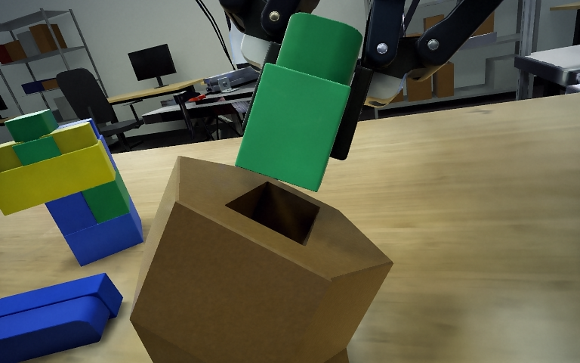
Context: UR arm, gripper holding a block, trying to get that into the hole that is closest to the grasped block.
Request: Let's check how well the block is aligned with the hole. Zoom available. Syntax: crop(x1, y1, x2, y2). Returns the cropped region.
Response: crop(110, 0, 450, 340)
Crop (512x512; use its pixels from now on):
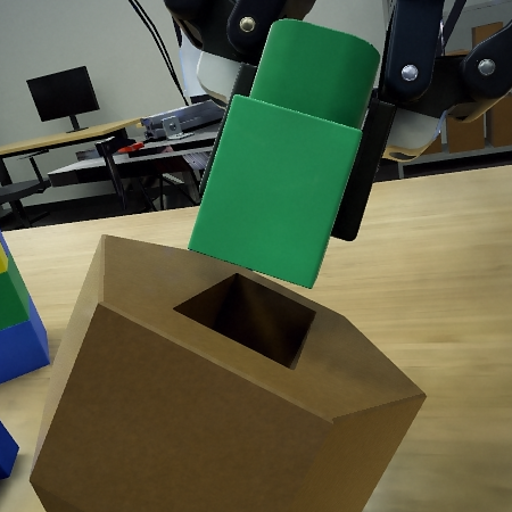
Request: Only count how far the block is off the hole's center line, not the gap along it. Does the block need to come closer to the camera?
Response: Yes.
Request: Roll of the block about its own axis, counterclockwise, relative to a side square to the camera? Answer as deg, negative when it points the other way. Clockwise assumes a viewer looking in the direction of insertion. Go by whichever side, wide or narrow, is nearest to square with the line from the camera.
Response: -7
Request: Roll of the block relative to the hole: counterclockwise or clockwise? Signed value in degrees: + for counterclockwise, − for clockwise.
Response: 1
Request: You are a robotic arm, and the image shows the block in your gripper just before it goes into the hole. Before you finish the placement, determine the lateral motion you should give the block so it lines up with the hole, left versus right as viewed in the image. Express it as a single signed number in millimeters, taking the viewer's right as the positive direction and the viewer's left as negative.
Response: +4.0 mm
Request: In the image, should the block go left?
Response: No
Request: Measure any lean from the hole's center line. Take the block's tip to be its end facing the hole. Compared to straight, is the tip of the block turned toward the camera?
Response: Yes
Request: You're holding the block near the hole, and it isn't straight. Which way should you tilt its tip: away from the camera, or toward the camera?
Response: away
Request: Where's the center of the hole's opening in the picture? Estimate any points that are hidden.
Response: (259, 310)
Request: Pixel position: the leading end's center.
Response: (265, 265)
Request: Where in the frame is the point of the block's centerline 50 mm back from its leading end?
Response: (317, 102)
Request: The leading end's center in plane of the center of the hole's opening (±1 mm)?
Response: no
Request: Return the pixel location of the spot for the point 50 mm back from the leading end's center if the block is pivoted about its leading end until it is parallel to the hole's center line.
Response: (338, 105)
